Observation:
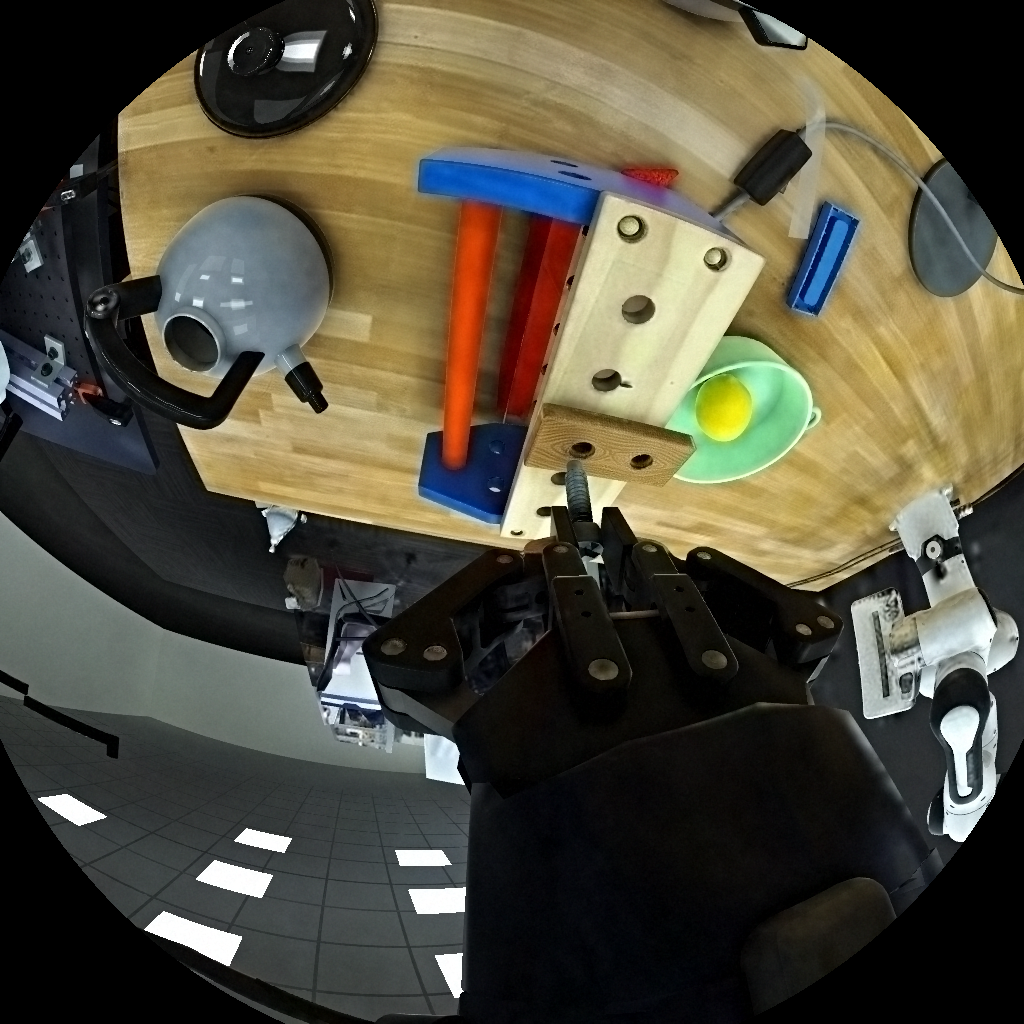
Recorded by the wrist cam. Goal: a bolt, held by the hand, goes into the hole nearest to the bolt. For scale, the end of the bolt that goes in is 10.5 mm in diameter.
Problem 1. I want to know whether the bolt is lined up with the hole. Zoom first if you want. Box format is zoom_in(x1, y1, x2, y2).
zoom_in(540, 440, 650, 550)
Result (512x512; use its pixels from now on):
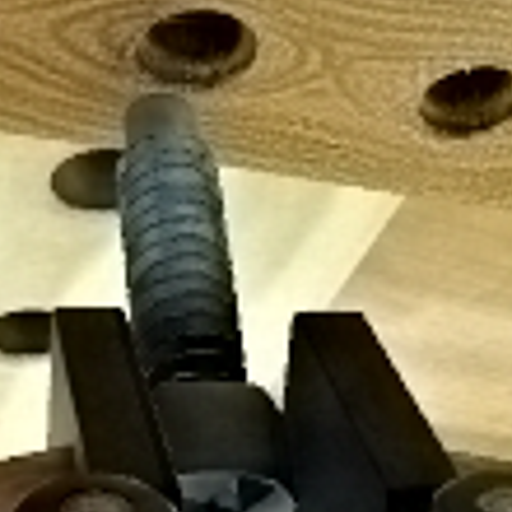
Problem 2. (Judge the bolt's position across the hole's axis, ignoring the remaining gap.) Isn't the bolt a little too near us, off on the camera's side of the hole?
No
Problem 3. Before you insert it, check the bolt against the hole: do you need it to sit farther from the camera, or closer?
Closer
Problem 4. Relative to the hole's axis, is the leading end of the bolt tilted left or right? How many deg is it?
left, 1 degree
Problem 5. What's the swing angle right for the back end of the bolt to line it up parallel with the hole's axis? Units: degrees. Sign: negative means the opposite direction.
-1
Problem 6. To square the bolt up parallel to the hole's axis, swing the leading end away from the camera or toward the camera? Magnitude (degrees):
toward, 6 degrees
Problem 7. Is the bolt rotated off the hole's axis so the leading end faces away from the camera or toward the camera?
away
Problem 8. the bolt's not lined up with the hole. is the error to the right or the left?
to the left
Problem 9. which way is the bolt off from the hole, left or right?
left
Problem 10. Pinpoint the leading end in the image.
(159, 116)
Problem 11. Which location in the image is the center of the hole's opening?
(195, 51)
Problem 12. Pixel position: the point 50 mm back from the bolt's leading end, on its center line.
(204, 500)
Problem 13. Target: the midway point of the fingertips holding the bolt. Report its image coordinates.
(201, 407)
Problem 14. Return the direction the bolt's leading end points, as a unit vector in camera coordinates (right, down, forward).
[0.01, -0.80, 0.60]
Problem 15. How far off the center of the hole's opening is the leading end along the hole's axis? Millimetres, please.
6.9 mm
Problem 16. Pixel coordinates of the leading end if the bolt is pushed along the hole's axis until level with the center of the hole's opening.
(153, 68)
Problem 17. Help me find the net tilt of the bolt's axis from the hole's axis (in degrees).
6 degrees
